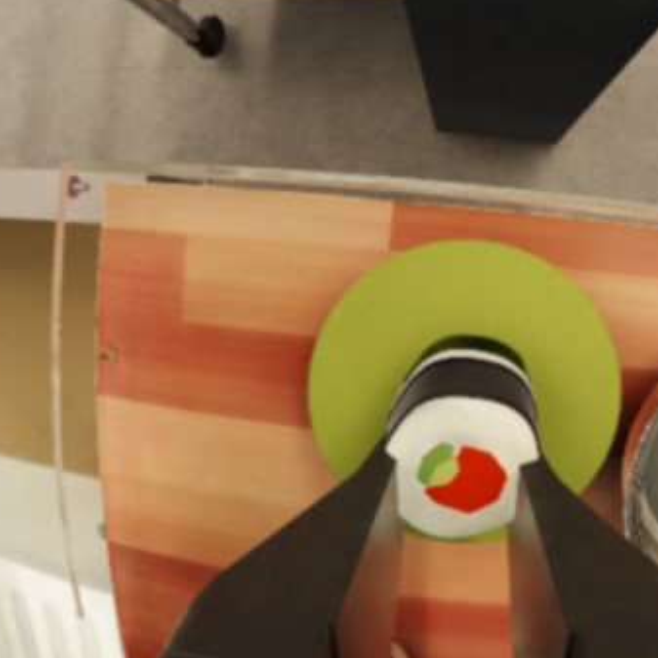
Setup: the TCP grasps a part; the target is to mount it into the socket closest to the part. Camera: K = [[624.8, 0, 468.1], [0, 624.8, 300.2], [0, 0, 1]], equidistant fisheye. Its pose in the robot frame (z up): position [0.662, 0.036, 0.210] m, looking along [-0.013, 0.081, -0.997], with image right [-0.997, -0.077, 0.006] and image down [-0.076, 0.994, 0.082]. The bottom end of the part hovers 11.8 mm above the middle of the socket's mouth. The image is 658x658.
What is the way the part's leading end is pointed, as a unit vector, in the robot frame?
[-0.02, -0.18, -0.98]
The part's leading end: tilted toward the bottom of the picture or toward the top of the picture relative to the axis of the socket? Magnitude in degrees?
up, 10°
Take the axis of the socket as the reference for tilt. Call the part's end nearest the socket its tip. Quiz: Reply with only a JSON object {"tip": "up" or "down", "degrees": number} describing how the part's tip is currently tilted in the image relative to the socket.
{"tip": "up", "degrees": 10}
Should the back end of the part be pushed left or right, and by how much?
Right, 2°
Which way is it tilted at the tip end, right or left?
right
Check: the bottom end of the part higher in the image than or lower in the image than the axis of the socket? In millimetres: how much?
higher, 0.2 mm
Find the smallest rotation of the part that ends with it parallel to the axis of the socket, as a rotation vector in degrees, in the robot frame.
[10, -1, 0]
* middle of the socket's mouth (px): (464, 401)
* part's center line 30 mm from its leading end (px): (458, 476)
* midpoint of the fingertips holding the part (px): (461, 443)
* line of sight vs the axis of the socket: 14°
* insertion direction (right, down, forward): [-0.01, -0.08, 1.00]
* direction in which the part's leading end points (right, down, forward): [0.02, -0.26, 0.97]
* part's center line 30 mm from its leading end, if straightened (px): (462, 451)
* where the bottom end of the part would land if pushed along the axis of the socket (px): (463, 400)
